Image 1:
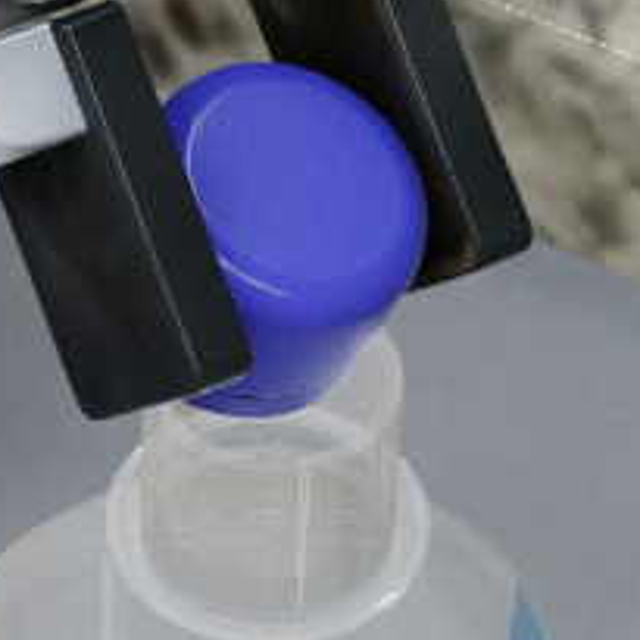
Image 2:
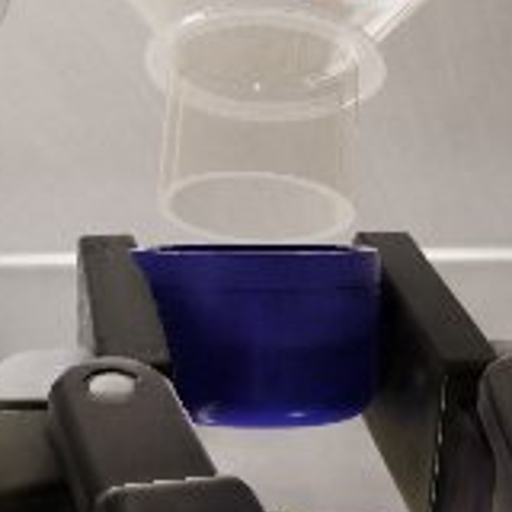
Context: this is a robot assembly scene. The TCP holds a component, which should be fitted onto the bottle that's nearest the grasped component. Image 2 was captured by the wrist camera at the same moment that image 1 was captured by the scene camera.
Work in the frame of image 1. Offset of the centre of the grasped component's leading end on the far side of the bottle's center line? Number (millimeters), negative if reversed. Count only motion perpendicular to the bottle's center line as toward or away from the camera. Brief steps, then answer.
Image 1: leading end at [222, 282], bottle at [273, 376]
Image 2: leading end at [252, 248], bottle at [253, 210]
Let g be the gap along the axis, d the offset away from image 1's camera, and s the offset to the right in image 1
s ≈ -5.2 mm
In image 1 it looks 8.8 mm out along the axis: 0.69 g + 0.73 d = 8.8
In image 2 it looks 4.6 mm out along the axis: 0.93 g - 0.25 d + 0.28 s = 4.6
Solving: g = 7.8 mm, d = 4.7 mm
Final answer: 4.7

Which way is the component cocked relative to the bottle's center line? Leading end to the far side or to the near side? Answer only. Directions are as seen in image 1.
Far side

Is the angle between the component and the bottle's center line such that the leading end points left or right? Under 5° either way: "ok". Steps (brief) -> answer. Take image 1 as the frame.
Leading end at [222, 282]
10 mm back along its center line: [259, 231]
If it were straight, that would be at [224, 209]
The difference has a component of 35.2 px right
At about 10.48 px/mm, that's 35.2 / 10.48 = 3.4 mm
Its rear end leans asin(3.4 / 10) = 20° that way, so its leading end points left
Final answer: Left
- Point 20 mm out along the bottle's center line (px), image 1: [279, 231]
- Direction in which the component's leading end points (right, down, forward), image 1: [-0.35, 0.50, 0.80]
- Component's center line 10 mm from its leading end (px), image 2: [253, 330]
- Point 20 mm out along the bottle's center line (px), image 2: [244, 360]
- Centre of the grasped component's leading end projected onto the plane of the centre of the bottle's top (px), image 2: [256, 189]
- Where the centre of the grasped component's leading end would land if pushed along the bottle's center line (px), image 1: [220, 338]
